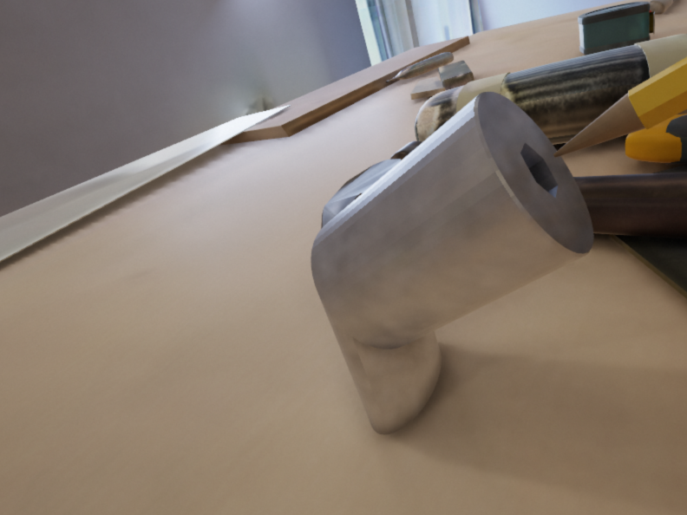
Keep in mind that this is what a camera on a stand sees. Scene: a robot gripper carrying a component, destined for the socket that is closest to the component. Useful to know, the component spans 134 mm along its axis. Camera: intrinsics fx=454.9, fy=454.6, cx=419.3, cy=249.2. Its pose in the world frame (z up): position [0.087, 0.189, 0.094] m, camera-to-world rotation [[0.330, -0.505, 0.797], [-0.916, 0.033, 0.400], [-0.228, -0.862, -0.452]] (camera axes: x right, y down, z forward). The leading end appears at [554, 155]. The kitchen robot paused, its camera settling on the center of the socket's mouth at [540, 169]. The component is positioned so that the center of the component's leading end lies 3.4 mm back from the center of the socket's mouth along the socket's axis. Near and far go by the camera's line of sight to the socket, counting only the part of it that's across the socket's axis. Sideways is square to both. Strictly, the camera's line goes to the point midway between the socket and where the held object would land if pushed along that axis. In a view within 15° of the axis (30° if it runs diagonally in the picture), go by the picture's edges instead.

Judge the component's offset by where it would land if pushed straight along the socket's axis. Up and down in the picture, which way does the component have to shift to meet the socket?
Down
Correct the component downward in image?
Yes
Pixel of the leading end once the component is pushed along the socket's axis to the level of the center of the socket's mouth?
[540, 165]
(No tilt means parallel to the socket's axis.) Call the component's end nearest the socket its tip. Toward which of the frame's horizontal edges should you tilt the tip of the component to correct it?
Toward the bottom edge
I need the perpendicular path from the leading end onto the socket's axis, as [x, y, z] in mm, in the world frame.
[-1.7, -0.2, -0.3]
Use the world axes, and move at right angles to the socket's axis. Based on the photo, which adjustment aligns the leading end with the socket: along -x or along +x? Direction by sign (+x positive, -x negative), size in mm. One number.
-1.7
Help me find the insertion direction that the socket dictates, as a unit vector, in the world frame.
[0.00, 0.87, -0.49]
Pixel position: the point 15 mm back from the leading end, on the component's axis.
[631, 113]
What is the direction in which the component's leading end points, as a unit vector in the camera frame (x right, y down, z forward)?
[-0.74, 0.38, 0.56]
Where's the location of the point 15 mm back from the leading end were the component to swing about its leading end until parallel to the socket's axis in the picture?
[627, 107]
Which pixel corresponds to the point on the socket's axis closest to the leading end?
[554, 160]
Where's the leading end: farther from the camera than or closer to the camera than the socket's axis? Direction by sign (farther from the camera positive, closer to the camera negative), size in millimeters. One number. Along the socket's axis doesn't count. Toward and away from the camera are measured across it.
1.6
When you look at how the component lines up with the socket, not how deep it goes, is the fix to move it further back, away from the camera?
No
